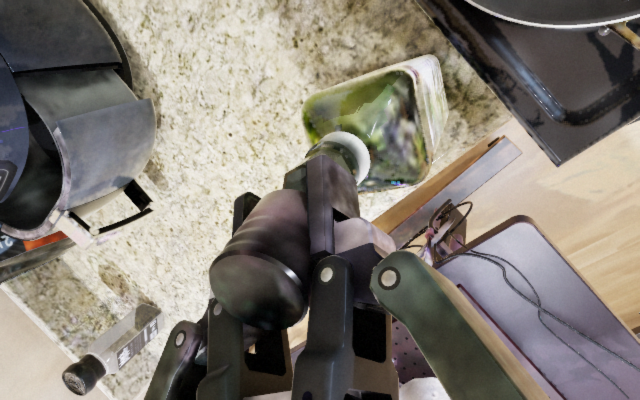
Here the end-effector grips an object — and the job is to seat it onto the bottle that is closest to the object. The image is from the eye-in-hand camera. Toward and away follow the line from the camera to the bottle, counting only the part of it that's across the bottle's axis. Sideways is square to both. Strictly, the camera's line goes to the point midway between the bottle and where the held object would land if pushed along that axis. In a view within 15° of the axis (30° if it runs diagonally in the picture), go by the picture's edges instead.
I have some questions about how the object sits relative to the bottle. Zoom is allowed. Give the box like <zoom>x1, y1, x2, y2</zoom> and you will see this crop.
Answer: <zoom>180, 90, 420, 330</zoom>
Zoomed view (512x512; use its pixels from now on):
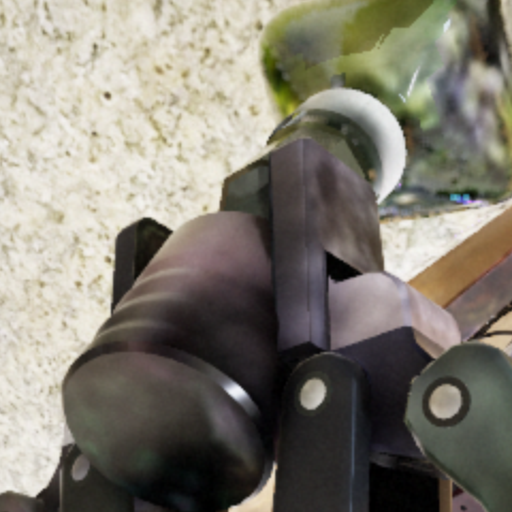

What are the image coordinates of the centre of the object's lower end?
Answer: (244, 291)

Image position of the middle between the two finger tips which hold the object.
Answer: (243, 209)

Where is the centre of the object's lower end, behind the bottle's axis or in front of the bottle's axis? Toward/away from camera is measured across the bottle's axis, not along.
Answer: In front

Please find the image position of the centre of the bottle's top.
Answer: (271, 217)

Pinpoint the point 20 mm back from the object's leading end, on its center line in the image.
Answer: (201, 368)

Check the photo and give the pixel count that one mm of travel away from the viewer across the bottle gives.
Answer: 4.1

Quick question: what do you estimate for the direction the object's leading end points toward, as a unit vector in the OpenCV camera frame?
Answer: [0.27, -0.51, 0.82]

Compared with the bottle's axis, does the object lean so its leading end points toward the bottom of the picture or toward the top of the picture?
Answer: Up

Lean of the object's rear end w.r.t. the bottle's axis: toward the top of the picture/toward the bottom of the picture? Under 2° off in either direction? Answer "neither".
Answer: Down

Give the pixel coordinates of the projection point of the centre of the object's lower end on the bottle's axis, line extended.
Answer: (197, 287)

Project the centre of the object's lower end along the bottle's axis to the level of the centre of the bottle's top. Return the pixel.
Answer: (312, 219)

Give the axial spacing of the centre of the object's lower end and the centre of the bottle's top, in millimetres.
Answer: 34

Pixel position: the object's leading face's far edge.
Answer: (195, 337)

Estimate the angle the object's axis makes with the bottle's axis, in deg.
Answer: 10
